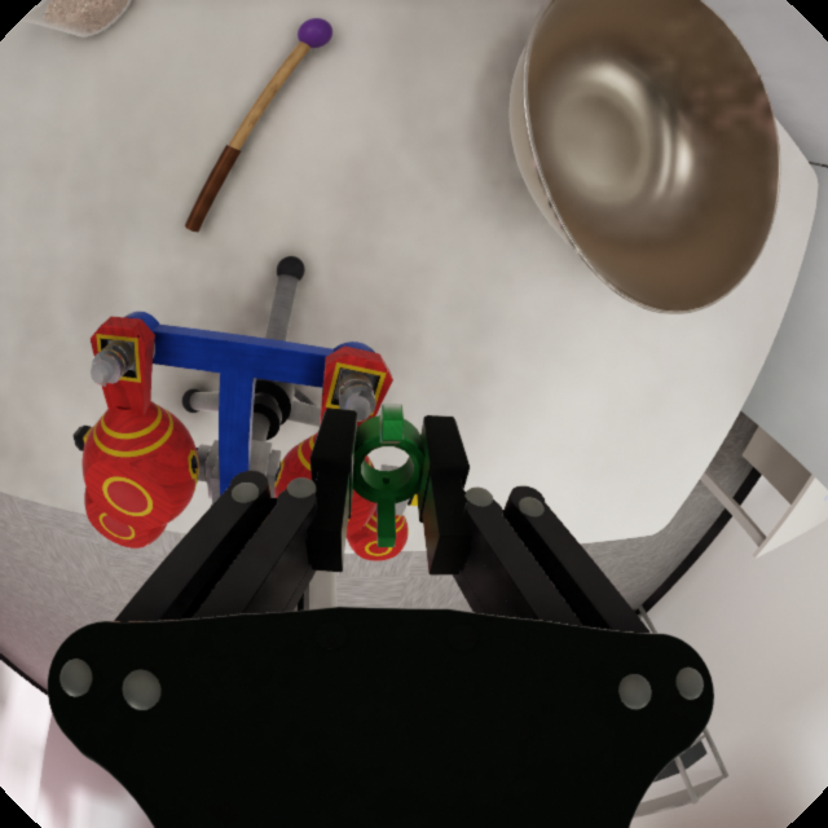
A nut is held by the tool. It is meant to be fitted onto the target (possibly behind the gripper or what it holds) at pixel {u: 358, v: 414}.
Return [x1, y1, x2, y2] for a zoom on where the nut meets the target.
[280, 330, 500, 550]
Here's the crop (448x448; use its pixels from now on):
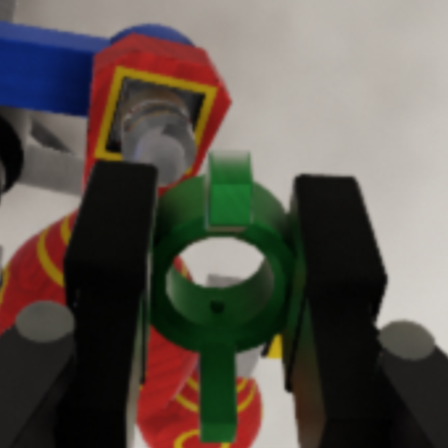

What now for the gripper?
Swing the nut's rear end 3 degrees to the right and 9 degrees away from the viewer, pivoting on its leading end. Shift the nut 6.1 mm to the left. Then push it straight on.
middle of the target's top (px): (161, 172)
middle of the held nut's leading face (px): (217, 240)
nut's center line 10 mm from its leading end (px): (220, 285)
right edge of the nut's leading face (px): (292, 232)
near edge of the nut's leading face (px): (210, 171)
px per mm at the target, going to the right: 7.1
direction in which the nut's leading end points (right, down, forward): [-0.10, -0.41, 0.91]
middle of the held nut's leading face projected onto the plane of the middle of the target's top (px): (203, 158)
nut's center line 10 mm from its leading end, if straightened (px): (227, 295)
